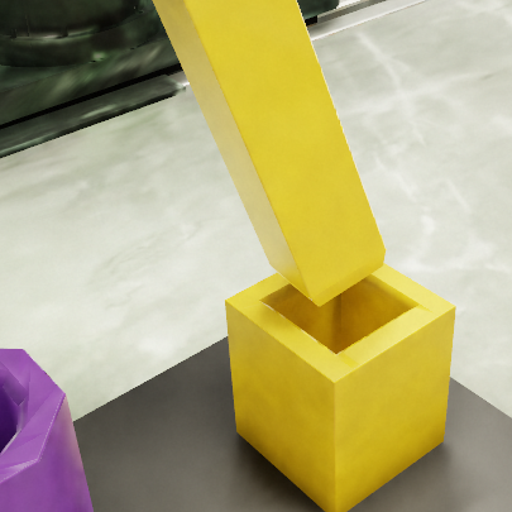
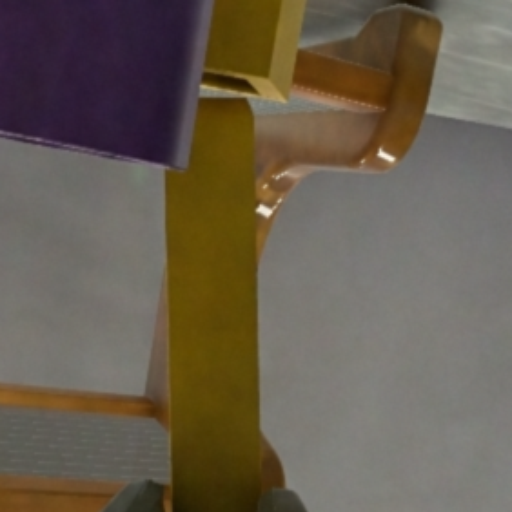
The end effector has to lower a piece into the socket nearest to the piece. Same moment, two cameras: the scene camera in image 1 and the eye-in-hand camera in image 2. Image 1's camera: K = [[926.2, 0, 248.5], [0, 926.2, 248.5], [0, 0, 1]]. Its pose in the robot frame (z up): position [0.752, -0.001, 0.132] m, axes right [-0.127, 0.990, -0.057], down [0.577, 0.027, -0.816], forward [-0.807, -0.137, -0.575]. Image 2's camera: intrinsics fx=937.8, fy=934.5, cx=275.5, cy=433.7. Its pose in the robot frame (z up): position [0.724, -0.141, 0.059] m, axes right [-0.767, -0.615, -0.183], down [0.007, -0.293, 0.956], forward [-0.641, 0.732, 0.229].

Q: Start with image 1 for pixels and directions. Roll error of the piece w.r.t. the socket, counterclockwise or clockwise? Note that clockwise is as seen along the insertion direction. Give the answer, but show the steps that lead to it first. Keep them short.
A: Across its leading end, its midline runs from (298, 294) to (366, 251)
Matched to the socket, that would run from (303, 296) to (361, 249)
So it's rolled about 11° clockwise
Answer: clockwise
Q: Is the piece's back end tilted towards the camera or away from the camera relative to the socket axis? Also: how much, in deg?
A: away, 1°
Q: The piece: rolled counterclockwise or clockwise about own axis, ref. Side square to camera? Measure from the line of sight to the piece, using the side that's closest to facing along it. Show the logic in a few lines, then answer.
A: Across its leading end, its midline runs from (298, 294) to (366, 251)
Square to the camera, that would run from (294, 287) to (371, 257)
So it's rolled about 19° counterclockwise
Answer: counterclockwise
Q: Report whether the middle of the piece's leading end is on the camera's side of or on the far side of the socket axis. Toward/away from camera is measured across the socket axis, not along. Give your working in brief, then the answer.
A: Image 1: leading end at (332, 272), socket at (338, 302)
Image 2: leading end at (207, 109), socket at (199, 78)
Let g be the gap along the axis, d the offset away from image 1's camera, and s the offset to the right in image 1
s ≈ -0.9 mm
In image 1 it looks 4.6 mm out along the axis: 0.78 g + 0.62 d = 4.6
In image 2 it looks 2.0 mm across the axis (right is positive): 0.87 d - 0.5 s = 2.0
Solving: g = 4.5 mm, d = 1.8 mm
Answer: far side
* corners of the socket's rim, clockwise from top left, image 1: (263, 300), (341, 257), (415, 304), (335, 352)
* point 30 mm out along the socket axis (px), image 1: (338, 133)
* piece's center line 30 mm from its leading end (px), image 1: (265, 106)
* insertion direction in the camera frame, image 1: [0.06, 0.82, 0.57]
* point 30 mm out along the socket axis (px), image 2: (170, 264)
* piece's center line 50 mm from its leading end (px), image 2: (213, 417)
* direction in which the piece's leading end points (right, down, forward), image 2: [-0.02, -1.00, 0.00]
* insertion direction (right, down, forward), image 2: [0.18, -0.96, -0.23]
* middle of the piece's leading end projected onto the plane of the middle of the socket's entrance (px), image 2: (212, 80)
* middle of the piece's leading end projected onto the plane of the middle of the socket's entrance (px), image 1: (332, 295)
